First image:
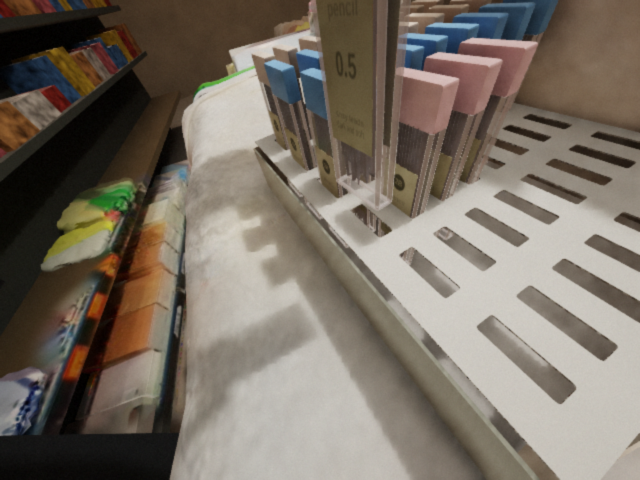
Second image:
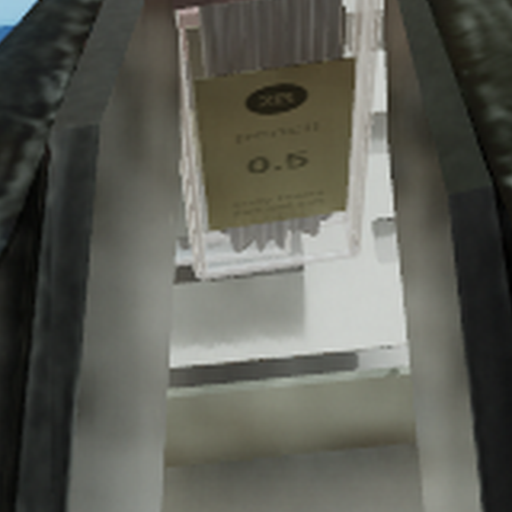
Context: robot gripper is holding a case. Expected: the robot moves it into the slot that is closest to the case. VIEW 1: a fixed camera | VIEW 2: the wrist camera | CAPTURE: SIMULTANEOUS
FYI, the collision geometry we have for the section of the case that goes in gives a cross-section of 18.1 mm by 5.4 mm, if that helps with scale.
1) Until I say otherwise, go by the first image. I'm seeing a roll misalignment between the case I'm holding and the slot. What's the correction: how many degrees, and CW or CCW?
3° CW
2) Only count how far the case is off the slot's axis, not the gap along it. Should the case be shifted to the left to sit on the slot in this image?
No
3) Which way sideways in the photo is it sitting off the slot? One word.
left
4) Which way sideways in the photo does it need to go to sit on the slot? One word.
right
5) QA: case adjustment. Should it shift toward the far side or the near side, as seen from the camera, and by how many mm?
Far side, 8 mm
